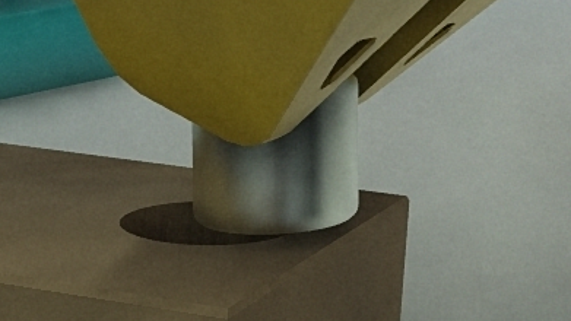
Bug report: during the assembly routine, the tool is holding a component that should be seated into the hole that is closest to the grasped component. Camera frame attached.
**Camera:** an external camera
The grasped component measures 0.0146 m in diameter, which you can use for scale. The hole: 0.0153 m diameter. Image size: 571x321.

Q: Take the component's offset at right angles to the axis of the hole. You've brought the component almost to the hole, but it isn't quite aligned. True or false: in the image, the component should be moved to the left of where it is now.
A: True

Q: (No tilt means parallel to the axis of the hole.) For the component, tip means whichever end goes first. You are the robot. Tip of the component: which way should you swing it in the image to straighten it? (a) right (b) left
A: b

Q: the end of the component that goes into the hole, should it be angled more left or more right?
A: left
